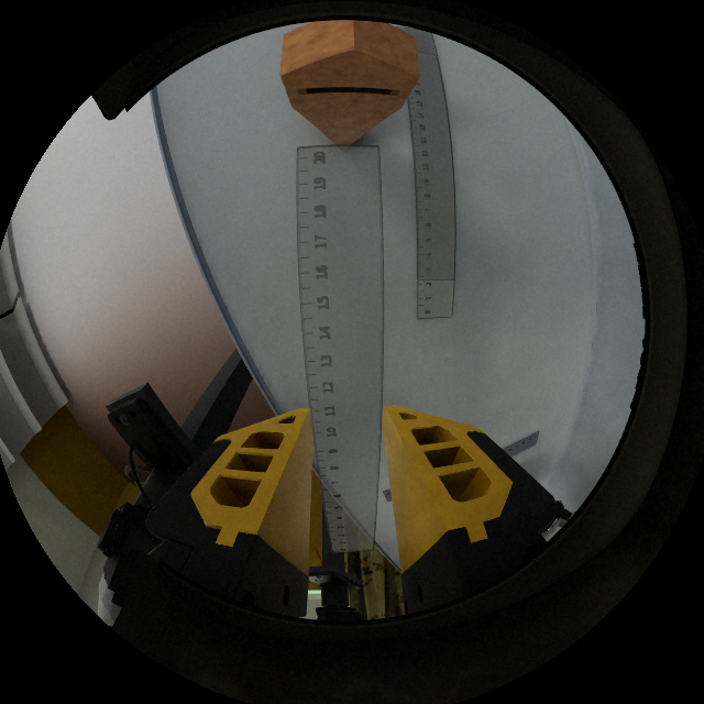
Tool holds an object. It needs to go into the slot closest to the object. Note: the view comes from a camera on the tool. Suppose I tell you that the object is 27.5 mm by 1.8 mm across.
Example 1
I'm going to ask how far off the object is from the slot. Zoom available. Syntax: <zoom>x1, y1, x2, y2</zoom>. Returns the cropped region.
<zoom>130, 30, 540, 440</zoom>
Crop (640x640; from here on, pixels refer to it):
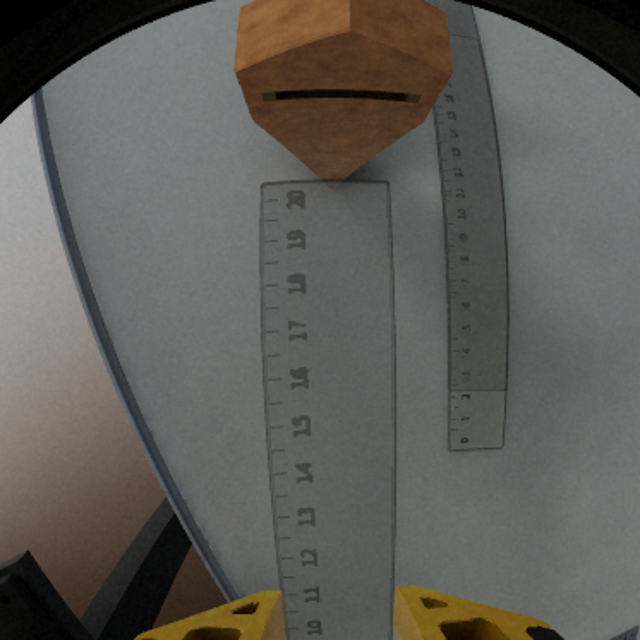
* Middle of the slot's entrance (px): (341, 93)
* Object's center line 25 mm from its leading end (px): (327, 283)
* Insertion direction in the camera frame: [-0.01, -0.90, -0.44]
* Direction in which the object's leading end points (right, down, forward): [-0.02, -0.95, -0.31]
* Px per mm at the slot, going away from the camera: 2.1
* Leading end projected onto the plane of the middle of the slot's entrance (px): (324, 94)
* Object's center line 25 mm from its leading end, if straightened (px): (326, 286)
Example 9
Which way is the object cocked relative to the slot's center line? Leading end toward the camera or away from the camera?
Away
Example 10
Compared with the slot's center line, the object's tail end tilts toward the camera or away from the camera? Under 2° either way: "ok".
Toward
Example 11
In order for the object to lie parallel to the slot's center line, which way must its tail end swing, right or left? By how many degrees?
0°
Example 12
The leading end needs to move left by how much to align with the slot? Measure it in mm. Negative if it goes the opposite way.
-4
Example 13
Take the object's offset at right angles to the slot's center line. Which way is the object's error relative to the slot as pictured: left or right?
Left
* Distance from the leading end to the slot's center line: 4 mm
